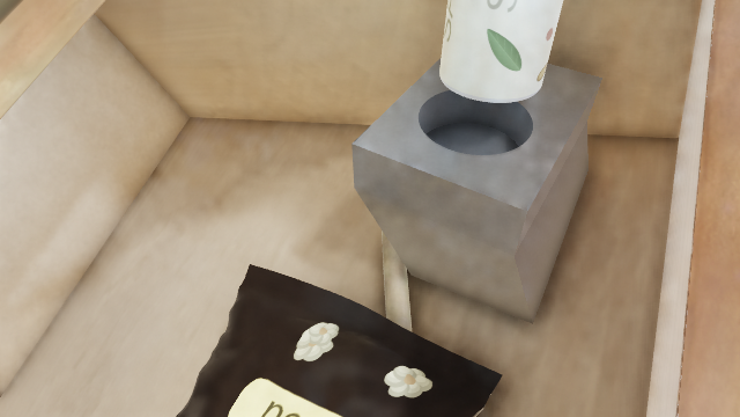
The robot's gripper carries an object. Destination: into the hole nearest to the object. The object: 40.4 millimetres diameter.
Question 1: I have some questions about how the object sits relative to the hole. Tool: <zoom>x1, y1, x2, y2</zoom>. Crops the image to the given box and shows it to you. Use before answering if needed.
<zoom>350, 0, 570, 220</zoom>
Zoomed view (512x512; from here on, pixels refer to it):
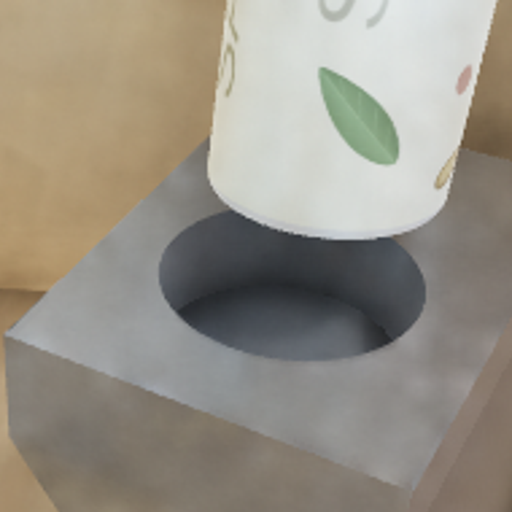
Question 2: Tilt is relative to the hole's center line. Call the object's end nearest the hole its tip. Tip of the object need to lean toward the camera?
No
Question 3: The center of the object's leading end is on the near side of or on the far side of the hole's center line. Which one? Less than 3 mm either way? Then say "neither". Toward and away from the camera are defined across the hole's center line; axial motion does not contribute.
Far side
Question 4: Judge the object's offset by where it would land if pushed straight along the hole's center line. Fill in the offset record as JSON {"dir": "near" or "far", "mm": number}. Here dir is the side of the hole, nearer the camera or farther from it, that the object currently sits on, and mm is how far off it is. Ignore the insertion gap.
{"dir": "far", "mm": 13.1}
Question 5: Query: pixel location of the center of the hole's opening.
[290, 277]
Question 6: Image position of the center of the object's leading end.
[323, 189]
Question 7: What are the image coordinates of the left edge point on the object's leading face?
[209, 175]
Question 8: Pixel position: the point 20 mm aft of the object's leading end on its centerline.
[344, 74]
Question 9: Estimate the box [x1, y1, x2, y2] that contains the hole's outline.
[158, 205, 425, 361]
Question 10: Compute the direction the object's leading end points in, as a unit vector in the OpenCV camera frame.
[-0.02, 0.77, 0.63]
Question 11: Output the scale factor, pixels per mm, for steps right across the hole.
5.9
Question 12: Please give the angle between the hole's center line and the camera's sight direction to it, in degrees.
55 degrees
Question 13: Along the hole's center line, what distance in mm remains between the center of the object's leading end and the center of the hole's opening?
9.6 mm
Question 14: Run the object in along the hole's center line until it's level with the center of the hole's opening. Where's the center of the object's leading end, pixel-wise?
[315, 237]
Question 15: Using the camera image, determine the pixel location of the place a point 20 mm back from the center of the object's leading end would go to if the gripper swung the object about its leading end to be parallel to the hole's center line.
[342, 79]
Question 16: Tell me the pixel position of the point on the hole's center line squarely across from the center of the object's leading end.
[298, 228]
